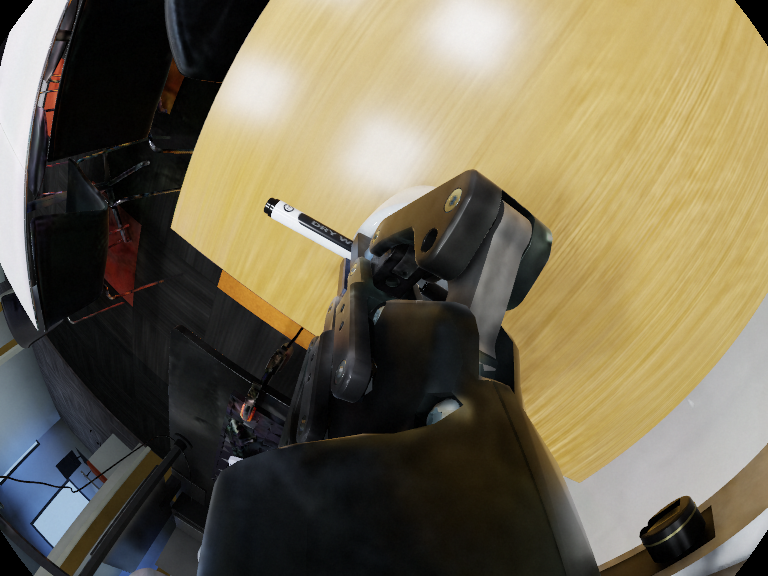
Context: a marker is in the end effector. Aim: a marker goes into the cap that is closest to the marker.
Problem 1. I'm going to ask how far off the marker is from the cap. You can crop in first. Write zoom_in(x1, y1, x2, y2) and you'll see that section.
zoom_in(370, 230, 470, 330)
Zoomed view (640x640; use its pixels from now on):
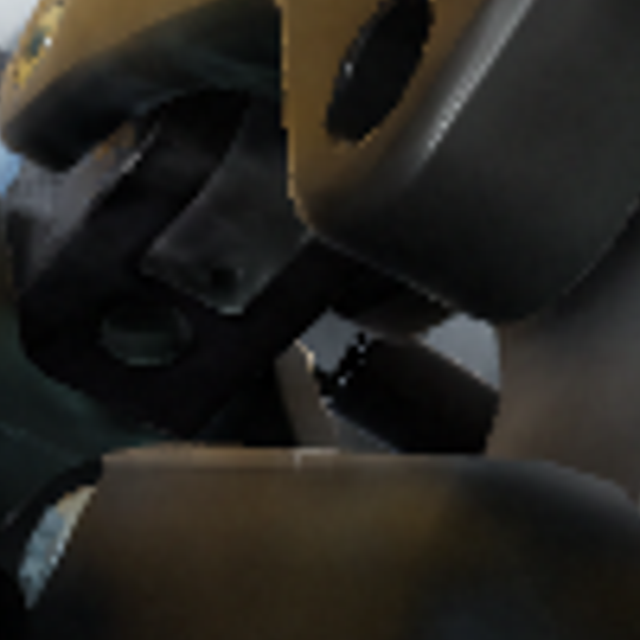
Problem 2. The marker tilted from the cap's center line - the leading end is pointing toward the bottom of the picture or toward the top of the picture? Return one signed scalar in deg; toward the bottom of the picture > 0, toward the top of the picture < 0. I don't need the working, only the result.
-2
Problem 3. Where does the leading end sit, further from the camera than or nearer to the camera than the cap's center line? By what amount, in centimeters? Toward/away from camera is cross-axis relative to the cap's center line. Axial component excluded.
Can't tell exactly from this view: somewhere between 1.90 cm nearer and 0.20 cm nearer. A closer look or another angle would help.
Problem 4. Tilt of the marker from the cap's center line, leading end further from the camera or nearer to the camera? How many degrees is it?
8° further
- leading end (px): x=342, y=396
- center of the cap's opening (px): x=348, y=359
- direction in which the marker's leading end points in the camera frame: [0.86, 0.48, 0.17]
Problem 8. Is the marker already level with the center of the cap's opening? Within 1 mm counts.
yes
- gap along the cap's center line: 0.00 cm
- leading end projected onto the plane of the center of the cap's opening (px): x=342, y=396
